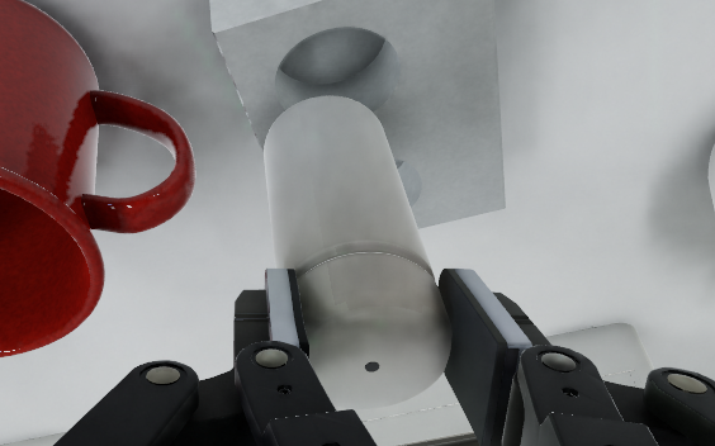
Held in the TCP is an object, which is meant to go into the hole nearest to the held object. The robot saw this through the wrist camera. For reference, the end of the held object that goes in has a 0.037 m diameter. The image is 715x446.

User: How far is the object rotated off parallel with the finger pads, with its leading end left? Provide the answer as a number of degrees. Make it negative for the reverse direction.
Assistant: 1

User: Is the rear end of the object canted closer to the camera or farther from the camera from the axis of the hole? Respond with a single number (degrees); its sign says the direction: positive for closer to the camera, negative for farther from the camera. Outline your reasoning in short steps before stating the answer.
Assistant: If it were straight, the object would be seen about 46° from end-on
It's seen about 34° from end-on
Its rear end leans 46 - 34 = 12° closer to the camera, so its leading end points farther from the camera
=> 12

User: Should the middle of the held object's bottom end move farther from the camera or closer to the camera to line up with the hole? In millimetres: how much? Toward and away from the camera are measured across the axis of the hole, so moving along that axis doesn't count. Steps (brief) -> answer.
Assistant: Leading end at [323, 145], hole at [337, 79]
Gap along the axis ≈ 11.5 mm
Pushed straight in, it lands at [318, 119]
Its miss has a component of 34.5 px farther from the camera
Scale that way ≈ 2.41 px/mm
Offset = 34.5 / 2.41 = 14.3 mm
=> closer, 14.3 mm
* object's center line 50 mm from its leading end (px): [346, 253]
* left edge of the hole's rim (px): [275, 94]
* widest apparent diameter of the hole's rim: 128 px
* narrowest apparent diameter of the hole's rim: 95 px
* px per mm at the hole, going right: 3.4
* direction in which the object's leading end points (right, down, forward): [-0.02, -0.62, 0.78]
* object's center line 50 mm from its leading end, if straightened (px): [349, 278]
